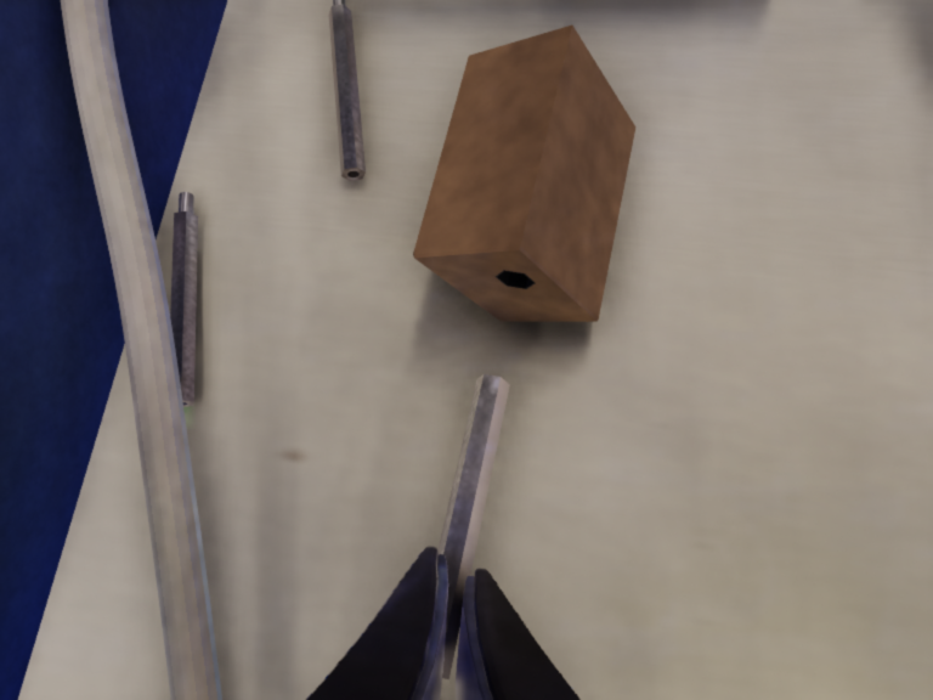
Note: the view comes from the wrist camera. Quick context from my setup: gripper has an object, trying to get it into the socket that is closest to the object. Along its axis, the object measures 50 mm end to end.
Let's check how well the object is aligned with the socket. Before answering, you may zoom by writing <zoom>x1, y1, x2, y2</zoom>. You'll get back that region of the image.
<zoom>250, 130, 660, 540</zoom>
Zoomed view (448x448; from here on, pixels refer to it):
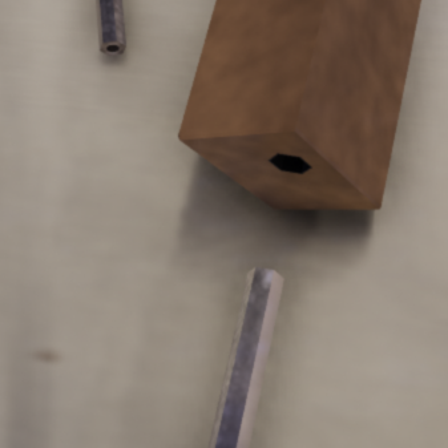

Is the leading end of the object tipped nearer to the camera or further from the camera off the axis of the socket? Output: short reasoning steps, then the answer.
If it were straight, the object would be seen about 77° from end-on
It's seen about 69° from end-on
Its back end leans 77 - 69 = 8° nearer to the camera, so its leading end points further from the camera
Answer: further

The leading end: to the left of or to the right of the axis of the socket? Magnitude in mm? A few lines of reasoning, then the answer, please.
Leading end at (266, 275), socket at (290, 163)
Gap along the axis ≈ 18.1 mm
Pushed straight in, it lands at (291, 165)
Its miss has a component of 1.9 px to the right
Scale that way ≈ 6.44 px/mm
Offset = 1.9 / 6.44 = 0.3 mm
Answer: 0.3 mm right

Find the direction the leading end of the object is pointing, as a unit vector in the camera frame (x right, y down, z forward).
[0.21, -0.89, 0.40]

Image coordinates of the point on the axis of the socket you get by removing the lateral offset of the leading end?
(264, 274)
